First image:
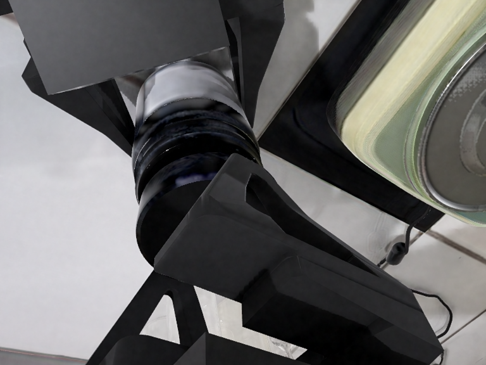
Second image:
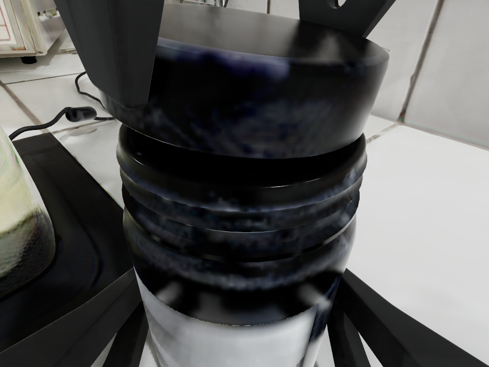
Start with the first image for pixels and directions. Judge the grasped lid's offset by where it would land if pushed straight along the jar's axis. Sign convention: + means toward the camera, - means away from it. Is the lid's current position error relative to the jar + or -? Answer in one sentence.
The error is -.
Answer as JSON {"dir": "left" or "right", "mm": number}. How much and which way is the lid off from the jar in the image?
{"dir": "right", "mm": 3}
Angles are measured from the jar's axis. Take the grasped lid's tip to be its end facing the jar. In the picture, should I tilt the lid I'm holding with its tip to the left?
Yes
